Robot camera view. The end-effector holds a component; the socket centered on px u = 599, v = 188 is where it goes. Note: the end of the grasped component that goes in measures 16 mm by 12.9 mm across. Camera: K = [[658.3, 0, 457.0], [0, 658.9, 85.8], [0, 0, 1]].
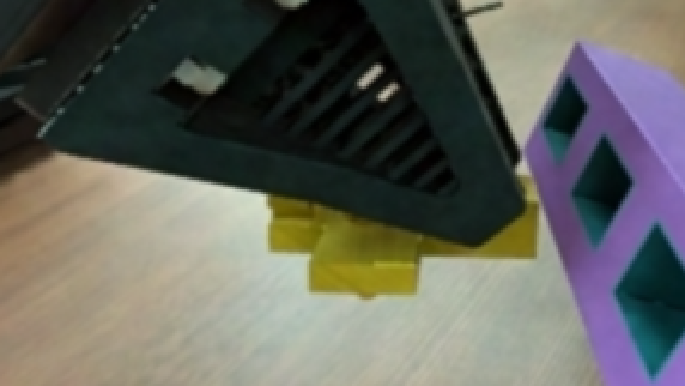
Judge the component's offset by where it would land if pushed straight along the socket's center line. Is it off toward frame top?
No

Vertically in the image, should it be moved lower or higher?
Higher

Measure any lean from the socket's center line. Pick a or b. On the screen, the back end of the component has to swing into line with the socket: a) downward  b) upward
b

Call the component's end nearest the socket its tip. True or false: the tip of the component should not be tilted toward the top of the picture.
True

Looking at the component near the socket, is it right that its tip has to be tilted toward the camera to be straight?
No

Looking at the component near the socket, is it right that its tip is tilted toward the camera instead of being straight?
Yes

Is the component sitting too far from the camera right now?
Yes

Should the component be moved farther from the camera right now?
No

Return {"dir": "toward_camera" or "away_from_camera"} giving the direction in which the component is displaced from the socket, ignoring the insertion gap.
{"dir": "away_from_camera"}
